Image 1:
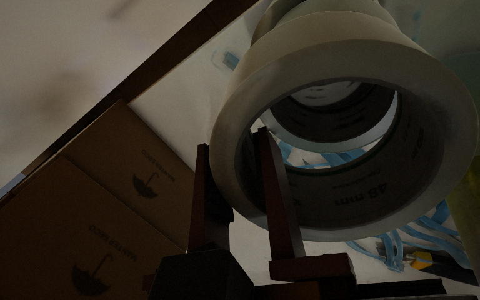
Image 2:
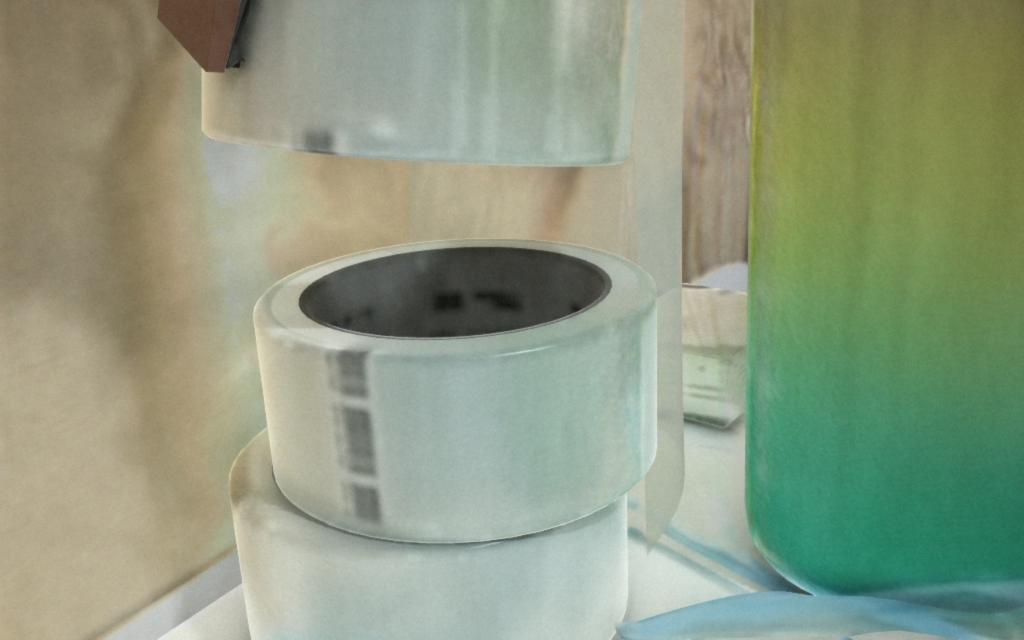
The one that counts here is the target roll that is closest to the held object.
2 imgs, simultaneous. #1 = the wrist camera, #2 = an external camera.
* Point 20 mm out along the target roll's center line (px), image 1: (325, 111)
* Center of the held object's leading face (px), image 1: (318, 115)
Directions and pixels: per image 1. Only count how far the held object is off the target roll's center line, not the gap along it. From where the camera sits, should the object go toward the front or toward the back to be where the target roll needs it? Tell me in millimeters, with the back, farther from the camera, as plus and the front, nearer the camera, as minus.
+8 mm
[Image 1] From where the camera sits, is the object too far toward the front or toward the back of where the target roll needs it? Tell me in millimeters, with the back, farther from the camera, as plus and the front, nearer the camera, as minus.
-8 mm
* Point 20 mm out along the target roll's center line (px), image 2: (450, 212)
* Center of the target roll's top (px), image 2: (455, 286)
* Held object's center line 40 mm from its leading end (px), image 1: (329, 160)
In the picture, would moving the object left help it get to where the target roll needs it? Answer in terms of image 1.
No
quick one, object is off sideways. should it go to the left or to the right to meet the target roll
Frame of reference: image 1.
to the right
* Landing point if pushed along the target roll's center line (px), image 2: (429, 282)
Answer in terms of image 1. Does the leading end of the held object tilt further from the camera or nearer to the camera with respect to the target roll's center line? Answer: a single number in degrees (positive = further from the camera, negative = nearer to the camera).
3
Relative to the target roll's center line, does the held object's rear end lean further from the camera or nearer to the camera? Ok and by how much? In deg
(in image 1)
Nearer, 3°
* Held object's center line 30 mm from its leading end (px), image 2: (425, 25)
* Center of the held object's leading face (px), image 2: (419, 146)
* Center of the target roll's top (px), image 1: (326, 95)
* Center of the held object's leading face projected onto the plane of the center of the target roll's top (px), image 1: (320, 84)
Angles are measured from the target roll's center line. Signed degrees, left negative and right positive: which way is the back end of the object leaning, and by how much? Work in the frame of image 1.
+9°
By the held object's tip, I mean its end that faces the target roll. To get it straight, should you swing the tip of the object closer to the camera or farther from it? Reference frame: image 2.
farther
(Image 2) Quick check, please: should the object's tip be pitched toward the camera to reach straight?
No
